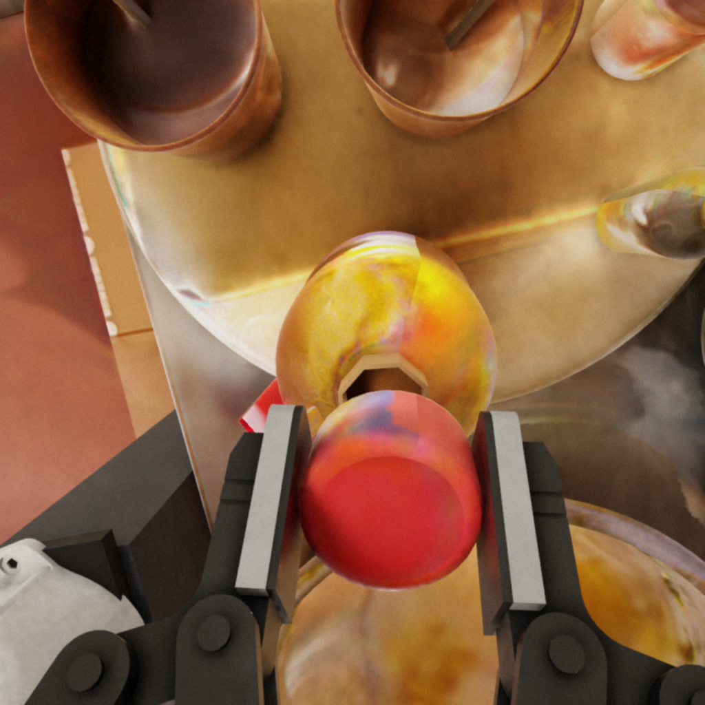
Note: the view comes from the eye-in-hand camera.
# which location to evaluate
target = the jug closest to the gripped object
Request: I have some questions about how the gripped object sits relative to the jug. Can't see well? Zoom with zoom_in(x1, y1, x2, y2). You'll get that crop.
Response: zoom_in(220, 280, 560, 620)
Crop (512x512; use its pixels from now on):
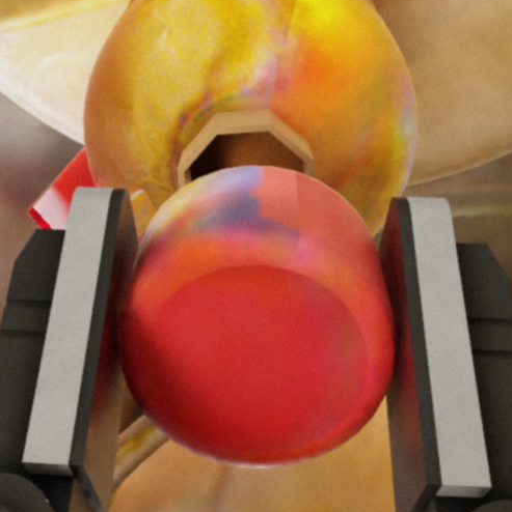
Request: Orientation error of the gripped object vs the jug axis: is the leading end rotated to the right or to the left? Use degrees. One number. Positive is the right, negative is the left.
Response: 1
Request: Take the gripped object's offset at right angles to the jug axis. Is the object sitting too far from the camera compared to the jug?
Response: No
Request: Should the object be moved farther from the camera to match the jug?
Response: Yes
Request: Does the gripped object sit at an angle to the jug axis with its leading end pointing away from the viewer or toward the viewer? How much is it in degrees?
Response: 9° toward
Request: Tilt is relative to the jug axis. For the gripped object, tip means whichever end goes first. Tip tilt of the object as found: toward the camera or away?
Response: As found, the tip is tilted 9° toward the camera.
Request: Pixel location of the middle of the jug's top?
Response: (247, 192)
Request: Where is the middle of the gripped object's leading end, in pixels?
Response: (257, 273)
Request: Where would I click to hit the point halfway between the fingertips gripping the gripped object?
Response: (256, 262)
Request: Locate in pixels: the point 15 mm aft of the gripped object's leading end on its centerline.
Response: (256, 330)
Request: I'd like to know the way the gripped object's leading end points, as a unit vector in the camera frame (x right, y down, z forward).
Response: [0.07, -0.33, 0.94]
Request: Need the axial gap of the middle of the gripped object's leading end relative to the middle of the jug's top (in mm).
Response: 50.8
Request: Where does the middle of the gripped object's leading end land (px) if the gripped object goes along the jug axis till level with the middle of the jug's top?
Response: (255, 181)
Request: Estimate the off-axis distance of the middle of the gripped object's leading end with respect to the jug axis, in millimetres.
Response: 2.8
